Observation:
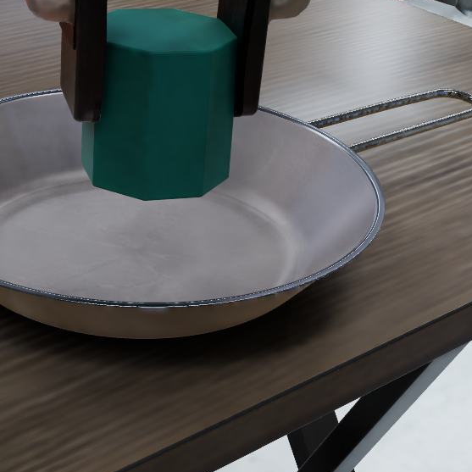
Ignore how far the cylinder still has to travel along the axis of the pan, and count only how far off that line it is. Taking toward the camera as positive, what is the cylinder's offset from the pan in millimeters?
7.9 mm

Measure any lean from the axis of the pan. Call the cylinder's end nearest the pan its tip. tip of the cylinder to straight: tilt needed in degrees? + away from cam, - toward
+2°

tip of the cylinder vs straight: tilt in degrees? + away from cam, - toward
-2°

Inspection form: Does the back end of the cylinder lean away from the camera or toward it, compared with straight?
The back end leans 2° away from the camera.

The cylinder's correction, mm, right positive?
-4.0 mm

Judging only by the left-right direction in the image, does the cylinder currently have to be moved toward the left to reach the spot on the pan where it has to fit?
Yes
